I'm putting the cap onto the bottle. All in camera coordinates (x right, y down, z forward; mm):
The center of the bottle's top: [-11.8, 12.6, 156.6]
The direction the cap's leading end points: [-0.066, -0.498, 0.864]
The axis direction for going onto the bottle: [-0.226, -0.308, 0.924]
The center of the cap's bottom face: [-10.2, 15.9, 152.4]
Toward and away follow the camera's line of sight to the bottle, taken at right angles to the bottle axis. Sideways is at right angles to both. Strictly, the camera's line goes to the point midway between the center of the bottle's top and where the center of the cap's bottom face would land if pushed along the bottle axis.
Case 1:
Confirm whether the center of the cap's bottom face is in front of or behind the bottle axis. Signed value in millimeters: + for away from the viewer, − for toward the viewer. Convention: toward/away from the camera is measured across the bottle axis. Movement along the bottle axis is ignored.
+2

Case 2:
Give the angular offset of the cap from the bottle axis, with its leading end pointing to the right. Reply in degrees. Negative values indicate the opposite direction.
+12

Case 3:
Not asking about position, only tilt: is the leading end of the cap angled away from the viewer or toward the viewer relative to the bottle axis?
toward
